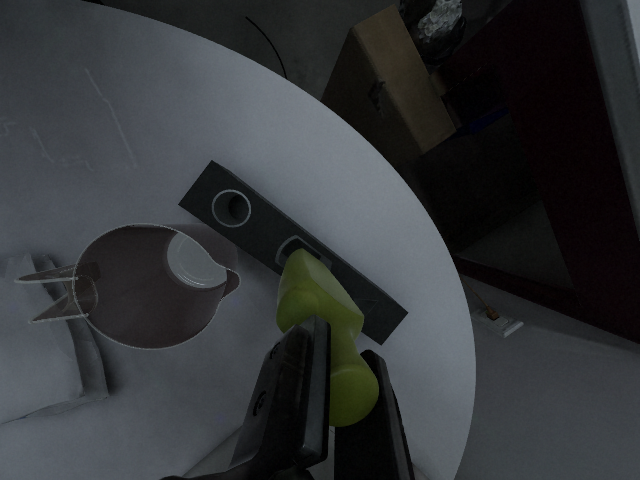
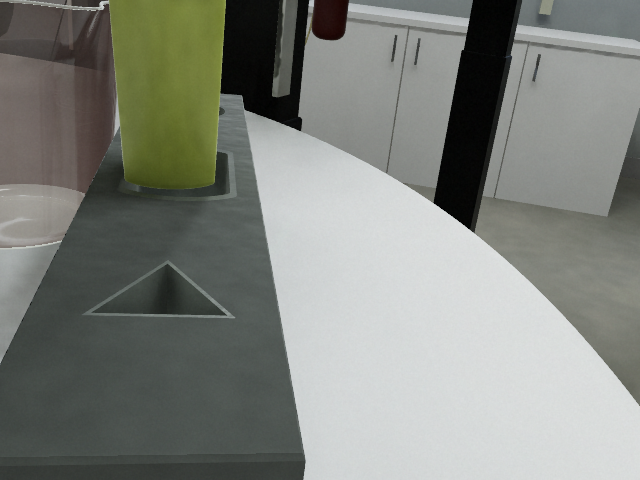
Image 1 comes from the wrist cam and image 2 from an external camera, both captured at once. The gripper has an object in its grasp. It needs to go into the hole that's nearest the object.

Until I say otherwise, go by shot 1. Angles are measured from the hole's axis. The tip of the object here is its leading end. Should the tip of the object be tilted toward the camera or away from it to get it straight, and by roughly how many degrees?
Away from the camera, 3°
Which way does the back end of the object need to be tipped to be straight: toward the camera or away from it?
The back end needs to be tipped toward the camera.
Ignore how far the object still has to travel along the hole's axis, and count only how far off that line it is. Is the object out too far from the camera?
Yes
